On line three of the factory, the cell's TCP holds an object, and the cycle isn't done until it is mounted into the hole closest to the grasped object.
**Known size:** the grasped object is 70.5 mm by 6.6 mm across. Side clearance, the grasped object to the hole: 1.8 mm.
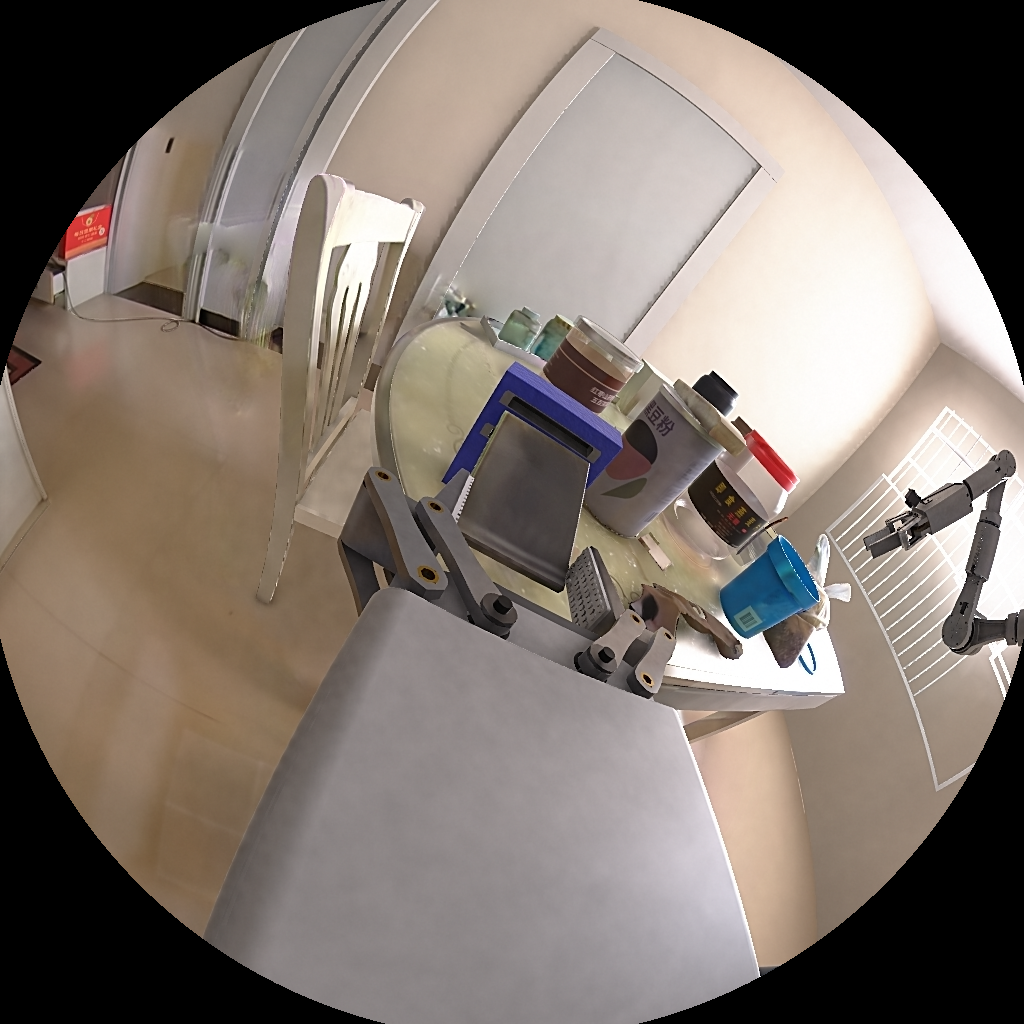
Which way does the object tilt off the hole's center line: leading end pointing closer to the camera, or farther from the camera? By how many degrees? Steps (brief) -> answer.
If it were straight, the object would be seen about 25° from end-on
It's seen about 38° from end-on
Its tail end leans 38 - 25 = 13° farther from the camera, so its leading end points closer to the camera
Answer: closer, 13°

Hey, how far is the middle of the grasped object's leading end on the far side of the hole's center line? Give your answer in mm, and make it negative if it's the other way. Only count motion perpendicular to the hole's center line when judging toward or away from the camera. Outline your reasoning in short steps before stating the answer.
Leading end at (547,439), hole at (551,426)
Gap along the axis ≈ 29.0 mm
Pushed straight in, it lands at (551,424)
Its miss has a component of 2.8 px closer to the camera
Scale that way ≈ 1.2 px/mm
Offset = 2.8 / 1.2 = 2.3 mm
Answer: -2.3

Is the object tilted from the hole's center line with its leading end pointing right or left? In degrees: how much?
right, 1°

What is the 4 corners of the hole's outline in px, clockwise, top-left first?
(514,395), (594,448), (586,457), (507,405)

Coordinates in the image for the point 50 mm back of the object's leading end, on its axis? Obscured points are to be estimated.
(530,488)

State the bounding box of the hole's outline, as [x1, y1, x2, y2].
[507, 395, 594, 457]

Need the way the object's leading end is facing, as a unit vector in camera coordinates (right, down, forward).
[0.27, -0.73, 0.63]

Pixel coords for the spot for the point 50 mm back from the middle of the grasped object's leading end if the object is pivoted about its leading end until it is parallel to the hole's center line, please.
(536,474)

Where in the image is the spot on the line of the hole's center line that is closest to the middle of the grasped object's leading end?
(546,442)

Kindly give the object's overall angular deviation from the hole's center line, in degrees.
13°
